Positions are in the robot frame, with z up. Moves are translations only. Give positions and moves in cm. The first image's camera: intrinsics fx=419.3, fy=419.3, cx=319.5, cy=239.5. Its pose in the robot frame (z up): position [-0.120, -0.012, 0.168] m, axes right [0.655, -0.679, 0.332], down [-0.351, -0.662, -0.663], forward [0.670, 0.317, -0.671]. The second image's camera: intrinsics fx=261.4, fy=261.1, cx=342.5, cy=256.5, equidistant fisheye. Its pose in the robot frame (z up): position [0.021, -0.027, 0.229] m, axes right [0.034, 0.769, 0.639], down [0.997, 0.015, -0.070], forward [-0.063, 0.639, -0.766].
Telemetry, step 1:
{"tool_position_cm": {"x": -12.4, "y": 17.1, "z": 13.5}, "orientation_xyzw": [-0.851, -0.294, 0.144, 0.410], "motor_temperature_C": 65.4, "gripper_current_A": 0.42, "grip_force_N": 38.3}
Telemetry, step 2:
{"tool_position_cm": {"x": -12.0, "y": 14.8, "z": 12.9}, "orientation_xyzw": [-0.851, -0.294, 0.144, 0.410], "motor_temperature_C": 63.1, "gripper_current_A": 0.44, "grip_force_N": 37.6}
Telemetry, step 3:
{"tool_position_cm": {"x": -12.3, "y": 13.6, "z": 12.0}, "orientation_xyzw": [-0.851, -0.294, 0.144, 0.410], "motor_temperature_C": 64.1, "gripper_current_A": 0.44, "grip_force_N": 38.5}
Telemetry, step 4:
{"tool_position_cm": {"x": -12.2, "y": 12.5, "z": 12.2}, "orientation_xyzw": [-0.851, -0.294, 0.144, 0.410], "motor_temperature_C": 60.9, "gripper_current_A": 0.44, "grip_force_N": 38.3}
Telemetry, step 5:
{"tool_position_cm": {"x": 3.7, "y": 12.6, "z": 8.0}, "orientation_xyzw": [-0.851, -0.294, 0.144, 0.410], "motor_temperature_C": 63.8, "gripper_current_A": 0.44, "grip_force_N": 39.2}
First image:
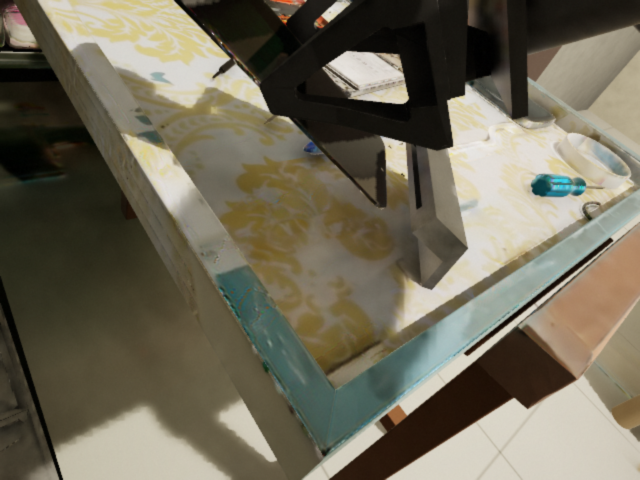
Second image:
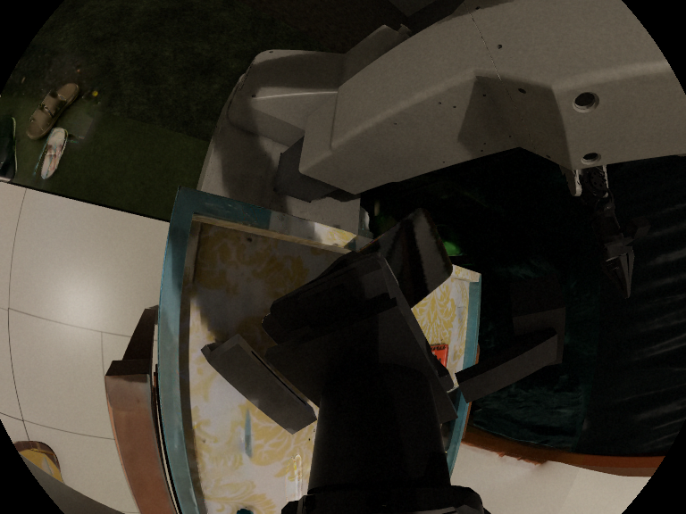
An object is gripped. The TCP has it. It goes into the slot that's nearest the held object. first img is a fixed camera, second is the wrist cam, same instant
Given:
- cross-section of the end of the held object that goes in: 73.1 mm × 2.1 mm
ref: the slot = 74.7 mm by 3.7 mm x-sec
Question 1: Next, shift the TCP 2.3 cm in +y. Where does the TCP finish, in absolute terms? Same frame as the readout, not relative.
{"x": 3.7, "y": 14.9, "z": 8.0}
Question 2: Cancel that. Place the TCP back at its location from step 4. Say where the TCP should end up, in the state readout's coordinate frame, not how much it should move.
{"x": -12.2, "y": 12.5, "z": 12.2}
